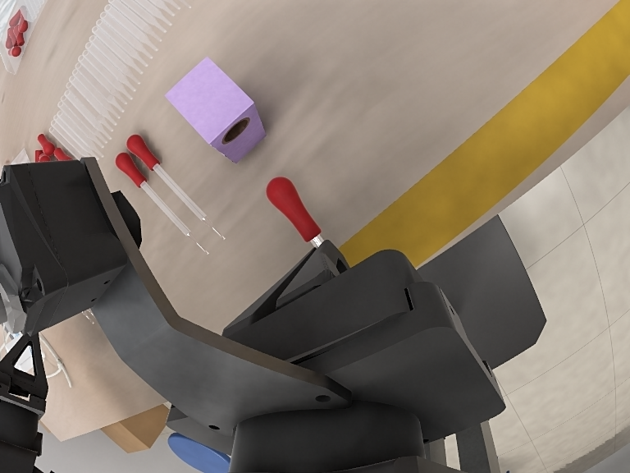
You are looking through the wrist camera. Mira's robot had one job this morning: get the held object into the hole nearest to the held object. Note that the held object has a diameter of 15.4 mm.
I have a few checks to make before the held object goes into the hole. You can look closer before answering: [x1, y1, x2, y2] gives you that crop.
[210, 90, 380, 260]
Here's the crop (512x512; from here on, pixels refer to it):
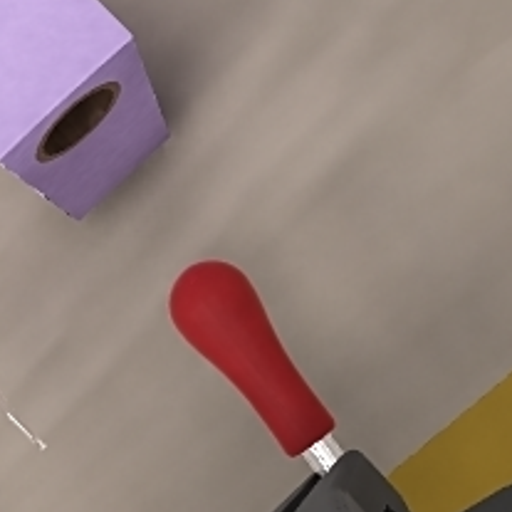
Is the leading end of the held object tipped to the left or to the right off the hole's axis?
right
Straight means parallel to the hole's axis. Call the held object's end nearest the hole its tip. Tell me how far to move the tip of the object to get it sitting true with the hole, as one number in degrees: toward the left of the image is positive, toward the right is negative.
6.7°
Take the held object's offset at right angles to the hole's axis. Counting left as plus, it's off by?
3.9 mm
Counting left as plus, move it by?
-3.9 mm
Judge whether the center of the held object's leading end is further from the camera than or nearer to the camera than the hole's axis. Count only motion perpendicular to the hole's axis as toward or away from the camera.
further
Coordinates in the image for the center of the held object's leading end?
(186, 268)
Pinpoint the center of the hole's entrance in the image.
(78, 122)
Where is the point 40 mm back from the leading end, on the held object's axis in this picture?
(322, 451)
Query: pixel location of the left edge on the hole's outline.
(44, 154)
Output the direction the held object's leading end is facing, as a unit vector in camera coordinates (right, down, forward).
[-0.59, -0.80, -0.12]
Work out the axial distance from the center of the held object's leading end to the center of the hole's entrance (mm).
31.7 mm
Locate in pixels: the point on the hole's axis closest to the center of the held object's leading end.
(200, 250)
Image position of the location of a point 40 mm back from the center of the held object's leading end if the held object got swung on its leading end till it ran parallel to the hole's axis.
(342, 434)
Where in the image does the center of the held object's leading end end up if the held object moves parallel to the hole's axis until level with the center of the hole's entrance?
(67, 143)
